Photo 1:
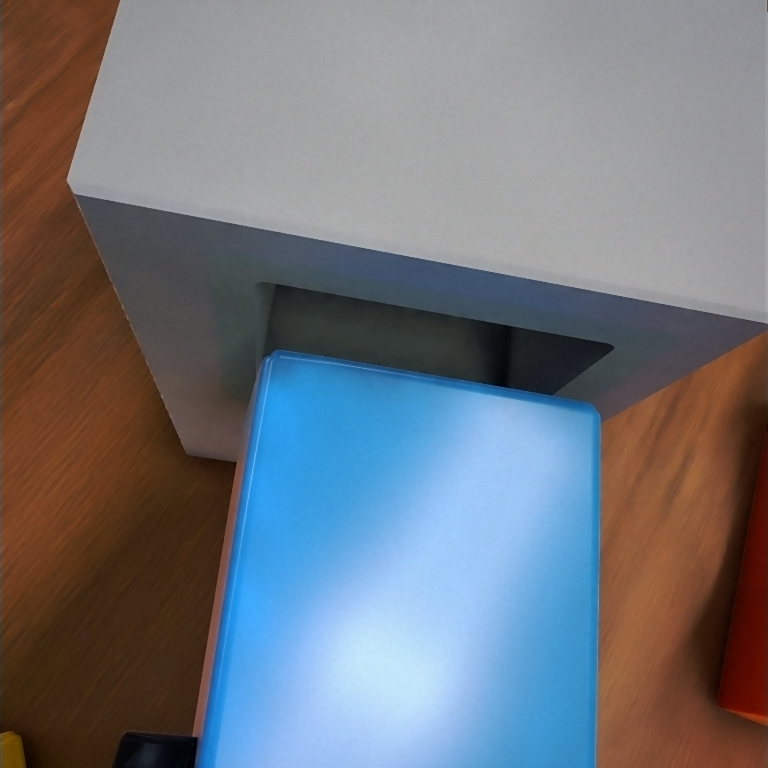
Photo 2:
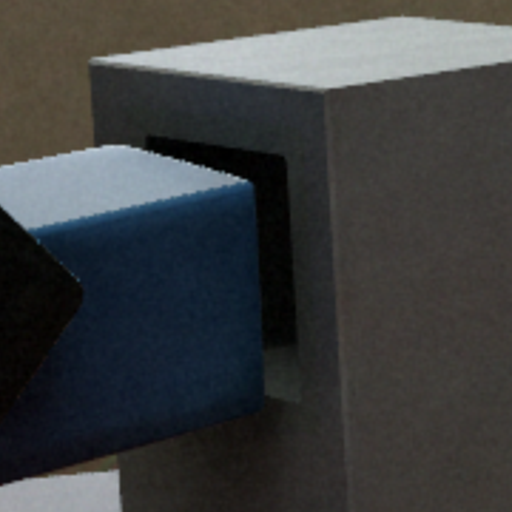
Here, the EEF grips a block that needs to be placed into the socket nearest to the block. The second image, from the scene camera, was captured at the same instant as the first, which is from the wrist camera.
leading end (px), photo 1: [397, 411]
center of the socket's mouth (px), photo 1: [406, 372]
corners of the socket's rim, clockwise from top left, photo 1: [255, 280], [619, 345], [502, 432], [255, 392]
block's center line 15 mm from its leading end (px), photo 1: [381, 570]
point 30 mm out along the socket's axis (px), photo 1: [368, 703]
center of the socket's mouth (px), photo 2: [221, 266]
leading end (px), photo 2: [194, 275]
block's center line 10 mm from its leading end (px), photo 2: [125, 292]
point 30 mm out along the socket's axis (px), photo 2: [9, 306]
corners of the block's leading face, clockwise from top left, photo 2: [119, 141], [259, 179], [271, 413], [132, 365]
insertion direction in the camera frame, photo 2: [0.74, -0.16, 0.65]
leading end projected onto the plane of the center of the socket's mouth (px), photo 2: [220, 270]
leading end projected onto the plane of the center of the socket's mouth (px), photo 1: [402, 374]

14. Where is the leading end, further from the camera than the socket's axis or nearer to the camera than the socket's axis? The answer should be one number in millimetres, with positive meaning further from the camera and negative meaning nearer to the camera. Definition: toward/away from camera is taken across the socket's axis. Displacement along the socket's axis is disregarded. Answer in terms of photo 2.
+0.4

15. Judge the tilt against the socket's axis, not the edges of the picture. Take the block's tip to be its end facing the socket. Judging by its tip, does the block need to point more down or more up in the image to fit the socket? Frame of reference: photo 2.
down

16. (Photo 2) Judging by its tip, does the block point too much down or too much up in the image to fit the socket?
up

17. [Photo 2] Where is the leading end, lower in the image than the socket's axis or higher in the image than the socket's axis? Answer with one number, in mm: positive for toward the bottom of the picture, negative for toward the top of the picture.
+0.4

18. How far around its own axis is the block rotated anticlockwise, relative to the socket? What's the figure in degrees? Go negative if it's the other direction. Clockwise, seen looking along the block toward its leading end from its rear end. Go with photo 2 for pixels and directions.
-5

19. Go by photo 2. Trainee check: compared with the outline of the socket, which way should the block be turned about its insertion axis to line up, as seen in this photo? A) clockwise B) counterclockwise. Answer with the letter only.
B

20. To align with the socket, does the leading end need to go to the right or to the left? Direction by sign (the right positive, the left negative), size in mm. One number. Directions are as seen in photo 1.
+0.4
